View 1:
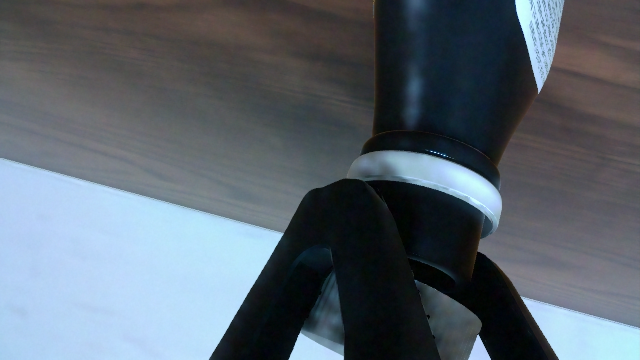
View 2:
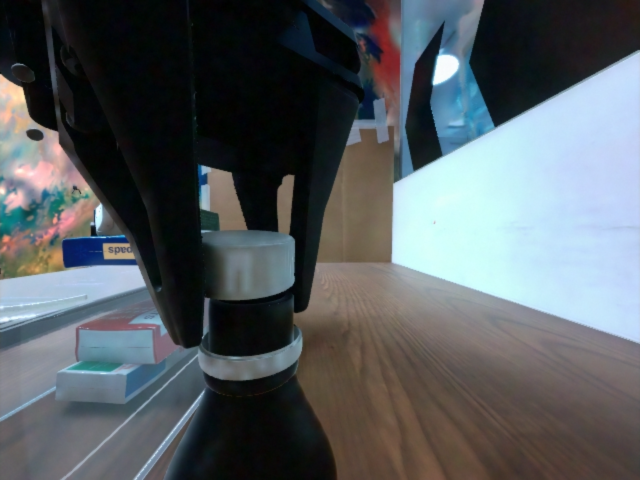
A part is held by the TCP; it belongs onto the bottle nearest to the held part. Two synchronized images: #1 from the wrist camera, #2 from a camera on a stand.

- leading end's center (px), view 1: (399, 291)
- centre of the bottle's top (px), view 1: (402, 271)
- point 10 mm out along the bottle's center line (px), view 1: (389, 323)
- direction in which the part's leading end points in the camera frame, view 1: [0.41, -0.87, 0.28]
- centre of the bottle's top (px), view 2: (252, 295)
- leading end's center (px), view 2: (244, 280)
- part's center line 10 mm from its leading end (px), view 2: (244, 248)
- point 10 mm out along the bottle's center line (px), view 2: (252, 262)
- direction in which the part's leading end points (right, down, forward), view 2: [-0.05, 0.99, 0.16]
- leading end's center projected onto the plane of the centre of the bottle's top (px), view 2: (244, 294)
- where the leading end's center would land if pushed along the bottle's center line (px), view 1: (405, 268)
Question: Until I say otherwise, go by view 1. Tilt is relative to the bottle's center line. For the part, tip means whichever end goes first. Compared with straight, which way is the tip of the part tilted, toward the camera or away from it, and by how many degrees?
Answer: Toward the camera, 2.2°
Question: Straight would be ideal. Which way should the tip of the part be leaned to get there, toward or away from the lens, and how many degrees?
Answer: Away from the lens, 2.2°
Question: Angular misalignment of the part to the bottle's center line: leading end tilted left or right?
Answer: right
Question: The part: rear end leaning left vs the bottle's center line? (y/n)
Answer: yes
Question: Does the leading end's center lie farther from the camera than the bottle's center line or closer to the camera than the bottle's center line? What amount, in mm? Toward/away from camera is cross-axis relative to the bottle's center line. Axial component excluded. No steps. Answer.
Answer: 2.7 mm closer
